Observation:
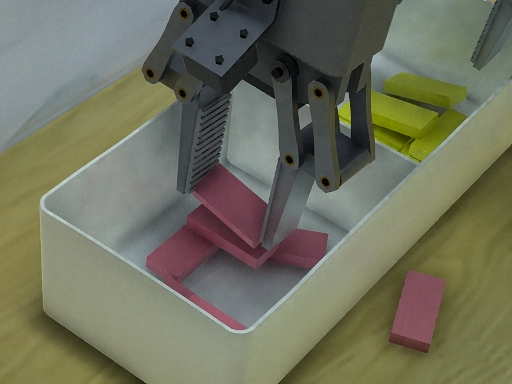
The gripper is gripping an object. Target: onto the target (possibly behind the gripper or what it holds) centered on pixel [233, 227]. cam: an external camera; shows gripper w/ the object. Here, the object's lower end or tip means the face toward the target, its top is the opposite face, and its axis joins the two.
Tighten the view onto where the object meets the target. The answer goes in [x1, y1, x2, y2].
[140, 130, 340, 330]
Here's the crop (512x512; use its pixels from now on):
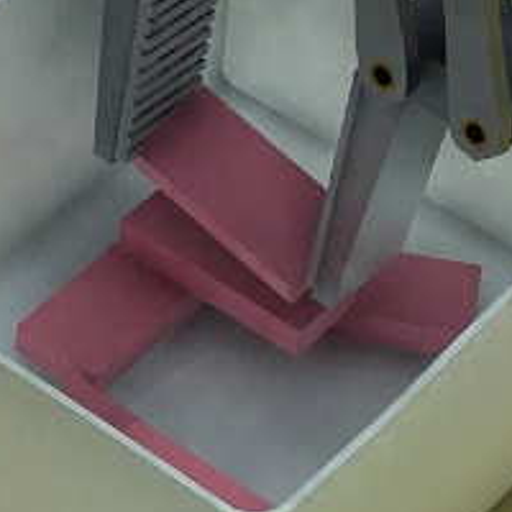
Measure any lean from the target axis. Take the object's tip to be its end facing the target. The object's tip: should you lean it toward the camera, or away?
toward
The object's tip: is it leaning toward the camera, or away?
away
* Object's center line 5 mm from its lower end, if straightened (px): (250, 184)
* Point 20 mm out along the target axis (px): (250, 176)
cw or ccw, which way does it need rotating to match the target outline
ccw
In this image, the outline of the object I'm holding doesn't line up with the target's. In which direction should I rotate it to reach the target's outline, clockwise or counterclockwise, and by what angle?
Counterclockwise, 9°.
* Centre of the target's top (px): (239, 248)
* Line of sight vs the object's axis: 31°
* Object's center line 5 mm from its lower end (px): (245, 189)
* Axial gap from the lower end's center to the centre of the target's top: 13.2 mm
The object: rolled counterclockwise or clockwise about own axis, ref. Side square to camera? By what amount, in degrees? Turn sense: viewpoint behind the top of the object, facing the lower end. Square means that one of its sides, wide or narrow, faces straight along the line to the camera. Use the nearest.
Counterclockwise, 35°
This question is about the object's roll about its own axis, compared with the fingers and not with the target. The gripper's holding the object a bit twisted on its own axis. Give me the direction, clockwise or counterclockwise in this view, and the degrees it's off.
Clockwise, 8°
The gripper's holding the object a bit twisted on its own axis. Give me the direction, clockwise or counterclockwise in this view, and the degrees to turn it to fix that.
Counterclockwise, 8°
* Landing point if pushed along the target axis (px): (241, 249)
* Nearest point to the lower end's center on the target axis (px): (246, 201)
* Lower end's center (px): (248, 202)
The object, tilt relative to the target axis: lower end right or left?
Right
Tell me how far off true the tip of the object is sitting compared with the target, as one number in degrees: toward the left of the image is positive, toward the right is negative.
-9°
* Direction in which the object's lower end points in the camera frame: [0.08, 0.52, 0.85]
